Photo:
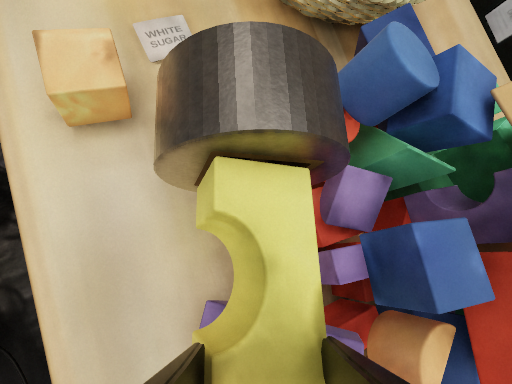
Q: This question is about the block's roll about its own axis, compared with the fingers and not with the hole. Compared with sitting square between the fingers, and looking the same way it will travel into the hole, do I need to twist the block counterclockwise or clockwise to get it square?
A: counterclockwise

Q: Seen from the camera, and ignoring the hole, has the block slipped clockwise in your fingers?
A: Yes

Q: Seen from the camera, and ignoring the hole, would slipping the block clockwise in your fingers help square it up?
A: No

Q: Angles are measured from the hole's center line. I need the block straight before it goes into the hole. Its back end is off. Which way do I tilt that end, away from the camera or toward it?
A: Away from the camera.

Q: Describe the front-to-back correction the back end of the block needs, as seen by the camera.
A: Leaning away from the camera

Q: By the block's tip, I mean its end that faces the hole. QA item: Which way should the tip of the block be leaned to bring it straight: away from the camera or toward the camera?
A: The tip should be leaned 4° toward the camera.

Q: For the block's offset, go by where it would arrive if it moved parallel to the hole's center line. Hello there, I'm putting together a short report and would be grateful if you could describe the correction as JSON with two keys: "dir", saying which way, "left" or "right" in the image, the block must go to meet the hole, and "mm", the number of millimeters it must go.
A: {"dir": "right", "mm": 1.8}

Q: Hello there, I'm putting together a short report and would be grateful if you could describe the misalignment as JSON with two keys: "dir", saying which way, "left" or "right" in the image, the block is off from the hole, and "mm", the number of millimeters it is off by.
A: {"dir": "left", "mm": 1.8}

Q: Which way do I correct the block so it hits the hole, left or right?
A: right

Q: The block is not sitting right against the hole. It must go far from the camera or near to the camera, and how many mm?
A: Far from the camera, by 6.3 mm.

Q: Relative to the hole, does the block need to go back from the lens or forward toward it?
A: Back from the lens, 6.3 mm.
